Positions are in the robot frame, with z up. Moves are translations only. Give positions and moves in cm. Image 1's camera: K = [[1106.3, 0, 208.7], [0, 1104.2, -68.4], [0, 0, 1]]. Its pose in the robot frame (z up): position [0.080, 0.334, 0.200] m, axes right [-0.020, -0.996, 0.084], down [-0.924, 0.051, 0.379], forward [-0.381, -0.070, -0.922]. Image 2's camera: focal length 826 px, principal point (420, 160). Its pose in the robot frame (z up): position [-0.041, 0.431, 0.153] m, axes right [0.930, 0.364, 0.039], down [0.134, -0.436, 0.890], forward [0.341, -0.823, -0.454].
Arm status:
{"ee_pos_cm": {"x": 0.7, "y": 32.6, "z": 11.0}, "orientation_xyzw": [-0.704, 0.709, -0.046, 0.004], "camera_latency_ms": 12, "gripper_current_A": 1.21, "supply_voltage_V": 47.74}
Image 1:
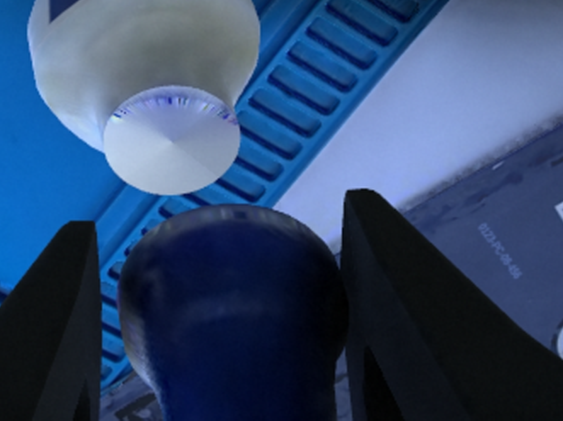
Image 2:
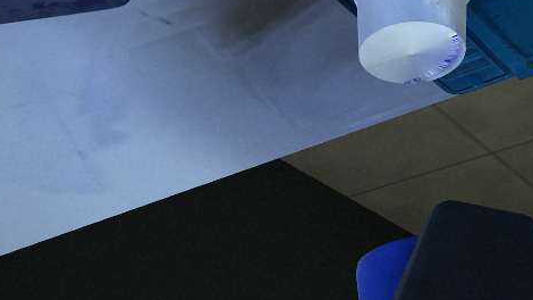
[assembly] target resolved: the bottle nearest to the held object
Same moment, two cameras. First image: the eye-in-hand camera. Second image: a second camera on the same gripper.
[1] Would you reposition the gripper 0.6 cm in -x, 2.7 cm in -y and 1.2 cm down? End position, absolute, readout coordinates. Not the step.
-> {"x": 0.1, "y": 29.9, "z": 9.8}
